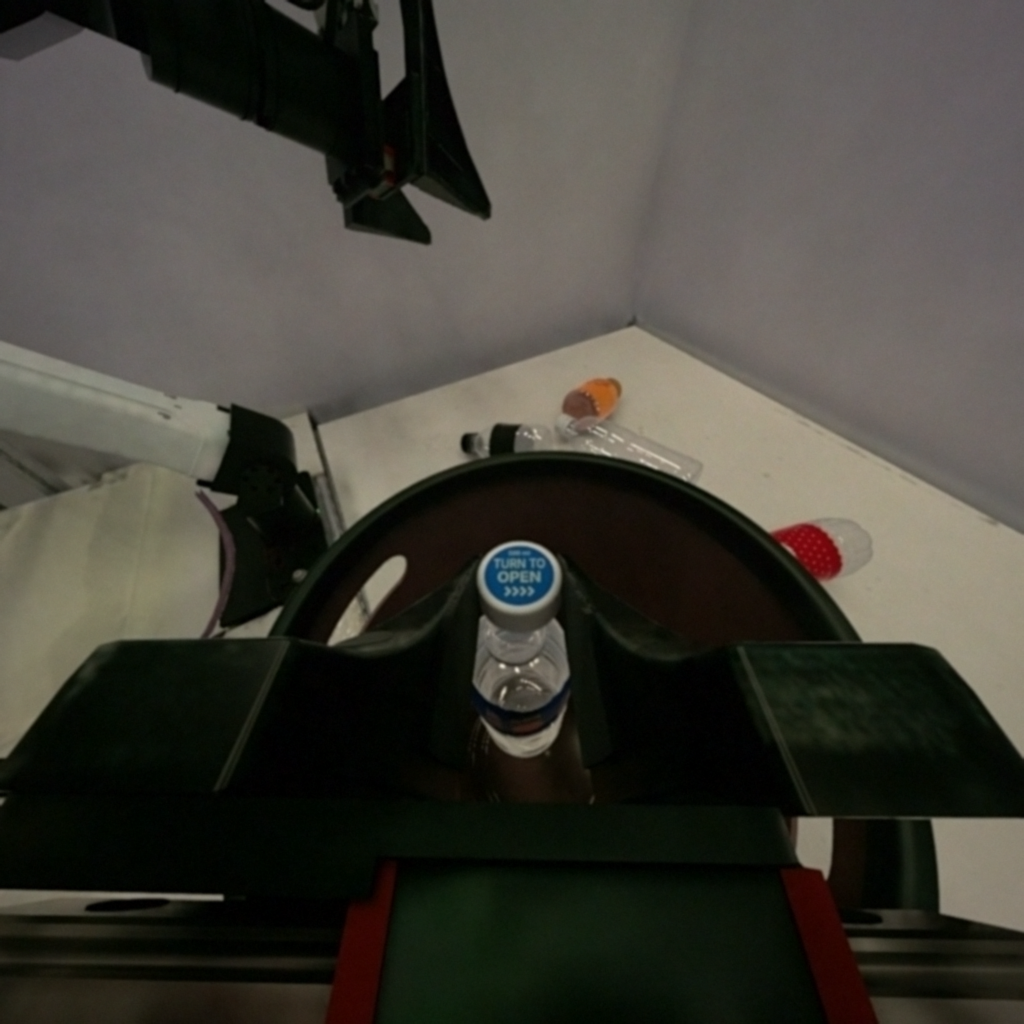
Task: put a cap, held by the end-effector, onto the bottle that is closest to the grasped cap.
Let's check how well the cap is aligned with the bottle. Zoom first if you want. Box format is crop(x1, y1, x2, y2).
crop(430, 530, 580, 680)
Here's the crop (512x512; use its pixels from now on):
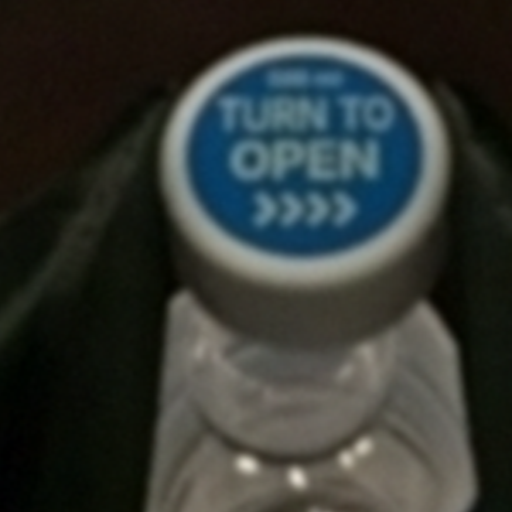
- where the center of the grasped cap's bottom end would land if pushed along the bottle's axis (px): (316, 331)
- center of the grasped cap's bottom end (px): (308, 222)
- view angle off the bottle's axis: 24.1°
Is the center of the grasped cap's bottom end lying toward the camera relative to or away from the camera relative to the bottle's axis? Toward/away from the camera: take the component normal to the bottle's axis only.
toward
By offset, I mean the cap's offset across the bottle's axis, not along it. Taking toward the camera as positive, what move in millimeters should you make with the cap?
-4 mm
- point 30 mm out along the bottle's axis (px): (272, 192)
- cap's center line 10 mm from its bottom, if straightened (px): (304, 177)
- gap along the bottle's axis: 30 mm
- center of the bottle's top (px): (285, 303)
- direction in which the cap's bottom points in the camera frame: [0.04, 0.67, 0.74]
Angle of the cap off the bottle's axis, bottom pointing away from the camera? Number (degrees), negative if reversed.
-1.8
